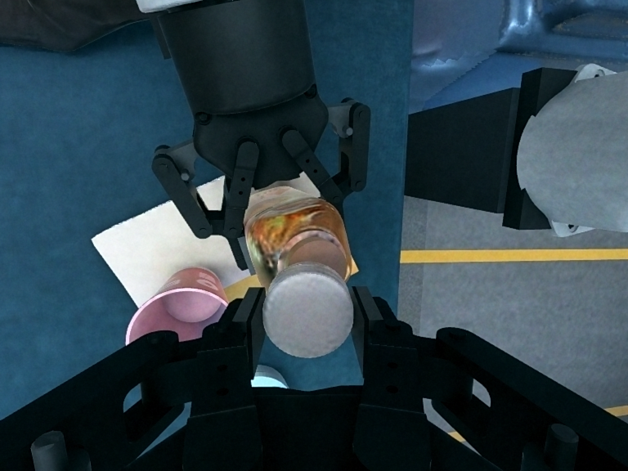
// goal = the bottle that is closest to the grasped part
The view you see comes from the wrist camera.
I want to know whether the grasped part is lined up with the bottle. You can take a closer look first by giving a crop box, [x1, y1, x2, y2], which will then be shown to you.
[220, 180, 410, 370]
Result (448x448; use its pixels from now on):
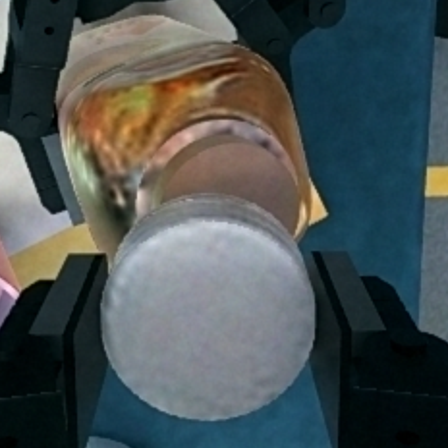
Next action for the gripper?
Tilt the grasped part's back end 12° to the right, pivoting on its leading end. Move the grasped part 9.0 mm to the right and 8.4 mm toward the top of the picture. Then push it straight on.
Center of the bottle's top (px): x=231, y=216
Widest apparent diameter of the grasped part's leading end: 197 px
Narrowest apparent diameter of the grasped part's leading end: 184 px
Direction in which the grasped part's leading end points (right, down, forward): [-0.02, -0.20, 0.98]
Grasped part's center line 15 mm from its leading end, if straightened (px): x=226, y=319
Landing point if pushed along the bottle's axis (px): x=190, y=256
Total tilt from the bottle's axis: 12°
